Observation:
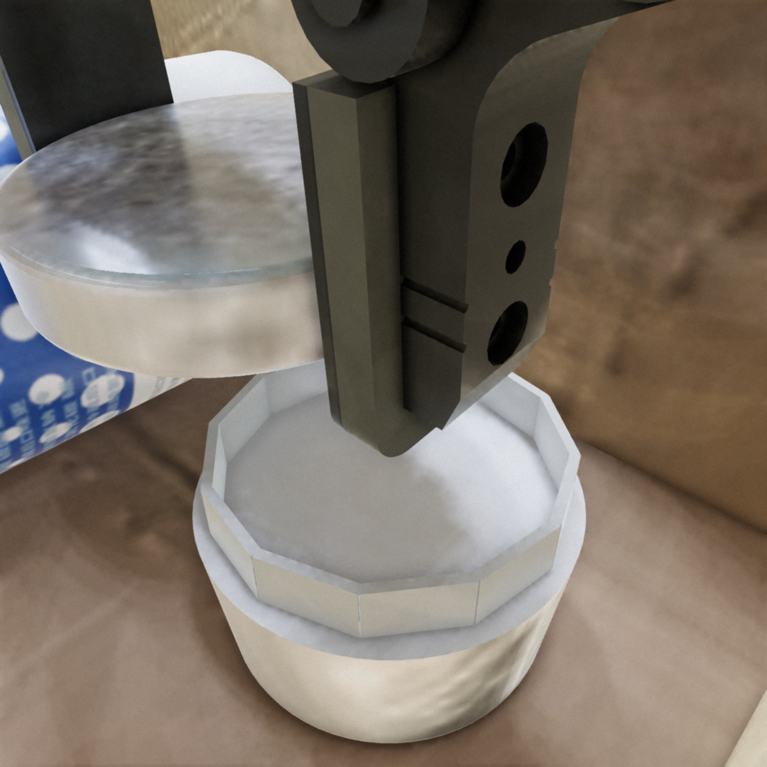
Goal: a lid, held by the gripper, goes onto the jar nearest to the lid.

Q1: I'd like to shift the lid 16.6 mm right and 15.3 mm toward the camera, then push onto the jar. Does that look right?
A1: No. Tilt the lid's top 2° right and 3° away from the camera, pivoting on its lower end. Then make that move, and push it straight on.

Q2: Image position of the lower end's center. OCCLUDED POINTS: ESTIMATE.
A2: (250, 247)

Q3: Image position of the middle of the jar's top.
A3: (389, 438)

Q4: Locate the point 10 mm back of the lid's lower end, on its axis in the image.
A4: (237, 174)

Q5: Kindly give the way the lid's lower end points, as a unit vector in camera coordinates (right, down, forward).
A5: [0.04, 0.77, 0.64]

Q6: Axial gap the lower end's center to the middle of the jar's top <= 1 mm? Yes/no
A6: No

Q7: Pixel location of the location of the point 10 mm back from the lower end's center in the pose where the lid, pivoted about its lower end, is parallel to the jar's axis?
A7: (240, 172)

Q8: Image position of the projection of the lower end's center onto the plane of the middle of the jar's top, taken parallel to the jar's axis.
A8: (267, 380)
